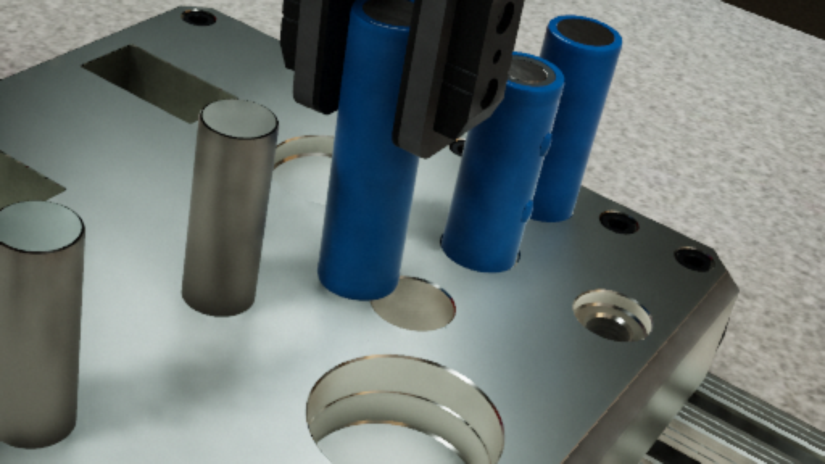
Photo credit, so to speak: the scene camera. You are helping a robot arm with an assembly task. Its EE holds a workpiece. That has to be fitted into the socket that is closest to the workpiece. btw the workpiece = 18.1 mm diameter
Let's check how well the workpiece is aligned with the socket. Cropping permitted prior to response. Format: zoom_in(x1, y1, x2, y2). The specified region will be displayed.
zoom_in(150, 0, 590, 440)
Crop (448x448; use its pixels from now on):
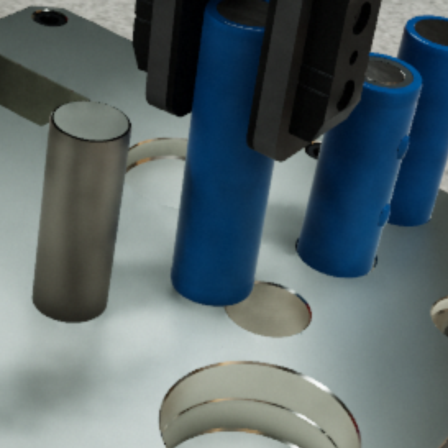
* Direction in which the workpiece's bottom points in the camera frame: [-0.14, 0.84, 0.53]

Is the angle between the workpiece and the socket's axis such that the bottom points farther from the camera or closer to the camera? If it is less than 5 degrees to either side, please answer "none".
none

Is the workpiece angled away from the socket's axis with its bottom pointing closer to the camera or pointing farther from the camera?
Closer

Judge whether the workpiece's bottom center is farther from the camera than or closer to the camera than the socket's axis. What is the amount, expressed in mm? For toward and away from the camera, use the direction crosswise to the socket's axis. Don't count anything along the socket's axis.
Farther, 2 mm
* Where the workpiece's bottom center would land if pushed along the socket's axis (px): (210, 290)
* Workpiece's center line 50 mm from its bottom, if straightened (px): (251, 82)
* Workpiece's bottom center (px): (211, 283)
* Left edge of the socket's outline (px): (225, 299)

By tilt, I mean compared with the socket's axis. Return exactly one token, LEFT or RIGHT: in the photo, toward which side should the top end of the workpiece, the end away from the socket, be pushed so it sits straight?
RIGHT

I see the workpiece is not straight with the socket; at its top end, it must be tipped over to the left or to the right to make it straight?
It must be tipped to the right.
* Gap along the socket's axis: 2 mm
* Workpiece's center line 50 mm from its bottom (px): (242, 75)
